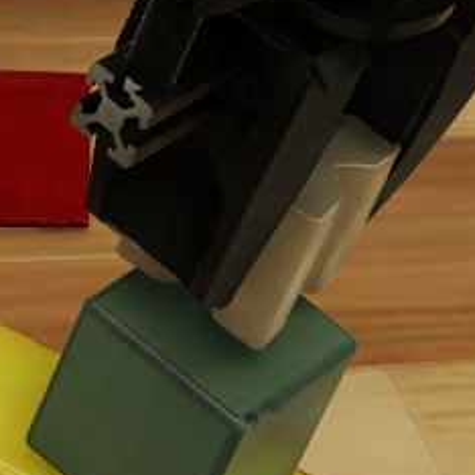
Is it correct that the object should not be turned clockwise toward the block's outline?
No
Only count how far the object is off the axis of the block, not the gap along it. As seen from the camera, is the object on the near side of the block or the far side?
far
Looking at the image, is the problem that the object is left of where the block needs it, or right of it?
It's left of it.
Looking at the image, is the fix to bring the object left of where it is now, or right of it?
The fix is to bring it right.
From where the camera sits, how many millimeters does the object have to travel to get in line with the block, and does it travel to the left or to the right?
3 mm, to the right
